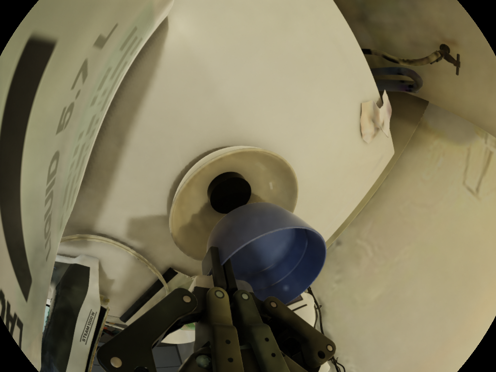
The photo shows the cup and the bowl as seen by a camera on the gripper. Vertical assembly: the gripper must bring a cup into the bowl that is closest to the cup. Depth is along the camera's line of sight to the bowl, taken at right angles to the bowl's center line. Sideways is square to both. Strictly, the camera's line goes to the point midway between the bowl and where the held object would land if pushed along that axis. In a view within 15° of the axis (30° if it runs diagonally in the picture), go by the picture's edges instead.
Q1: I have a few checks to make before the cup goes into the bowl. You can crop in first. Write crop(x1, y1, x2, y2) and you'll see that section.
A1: crop(90, 122, 340, 372)
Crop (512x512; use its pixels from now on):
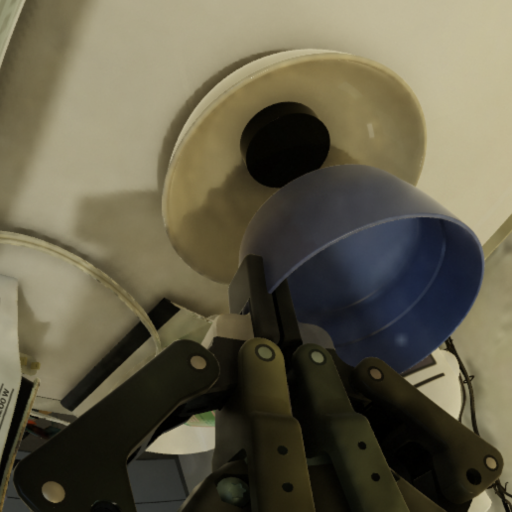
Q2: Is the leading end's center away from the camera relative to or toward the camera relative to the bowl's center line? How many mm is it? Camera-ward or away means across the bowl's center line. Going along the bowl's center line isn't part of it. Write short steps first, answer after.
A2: Leading end at (333, 247), bowl at (308, 194)
Gap along the axis ≈ 17.6 mm
Pushed straight in, it lands at (319, 223)
Its miss has a component of 30.9 px away from the camera
Scale that way ≈ 1.3 px/mm
Offset = 30.9 / 1.3 = 23.8 mm
Answer: 23.8 mm away
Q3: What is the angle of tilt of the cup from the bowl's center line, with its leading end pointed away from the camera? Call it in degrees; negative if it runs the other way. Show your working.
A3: If it were straight, the cup would be seen about 55° from end-on
It's seen about 43° from end-on
Its tail end leans 55 - 43 = 12° toward the camera, so its leading end points away from the camera
Answer: 12
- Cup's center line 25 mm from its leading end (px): (353, 279)
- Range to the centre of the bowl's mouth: 19.1 cm
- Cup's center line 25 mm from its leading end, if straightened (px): (356, 285)
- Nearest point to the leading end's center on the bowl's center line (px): (323, 218)
